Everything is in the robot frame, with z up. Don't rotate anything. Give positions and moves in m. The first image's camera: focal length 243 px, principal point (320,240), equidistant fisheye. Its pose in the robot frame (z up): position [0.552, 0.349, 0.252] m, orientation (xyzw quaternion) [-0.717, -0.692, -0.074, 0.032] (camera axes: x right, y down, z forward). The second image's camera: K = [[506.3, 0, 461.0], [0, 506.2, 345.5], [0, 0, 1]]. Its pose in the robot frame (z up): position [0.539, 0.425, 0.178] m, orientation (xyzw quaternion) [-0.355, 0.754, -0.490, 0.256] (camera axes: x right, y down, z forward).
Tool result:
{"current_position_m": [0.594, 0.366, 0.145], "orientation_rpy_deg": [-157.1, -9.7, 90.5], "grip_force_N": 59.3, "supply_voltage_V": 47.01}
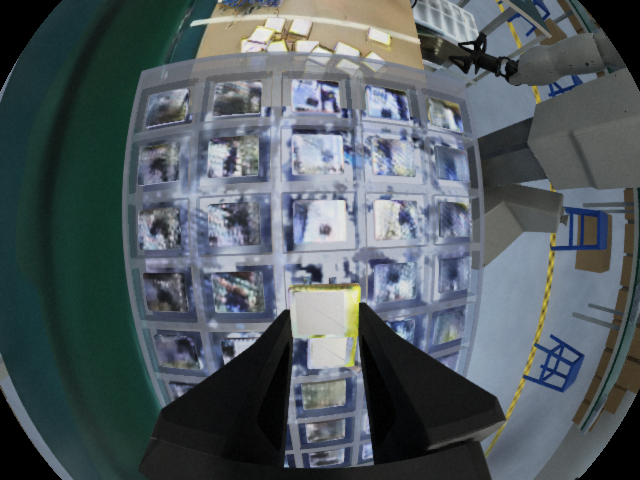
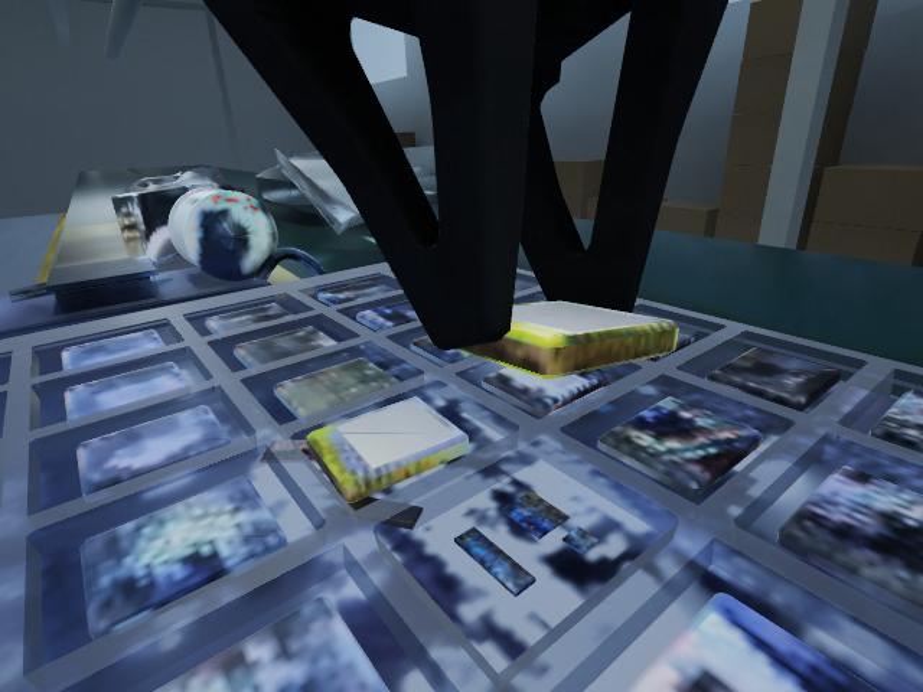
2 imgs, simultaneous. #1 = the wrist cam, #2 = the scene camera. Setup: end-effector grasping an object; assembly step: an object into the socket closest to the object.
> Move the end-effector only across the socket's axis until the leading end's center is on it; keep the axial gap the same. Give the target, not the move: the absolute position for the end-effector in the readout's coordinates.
[0.595, 0.371, 0.145]
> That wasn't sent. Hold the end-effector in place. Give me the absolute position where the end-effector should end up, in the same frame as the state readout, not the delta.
[0.594, 0.366, 0.145]
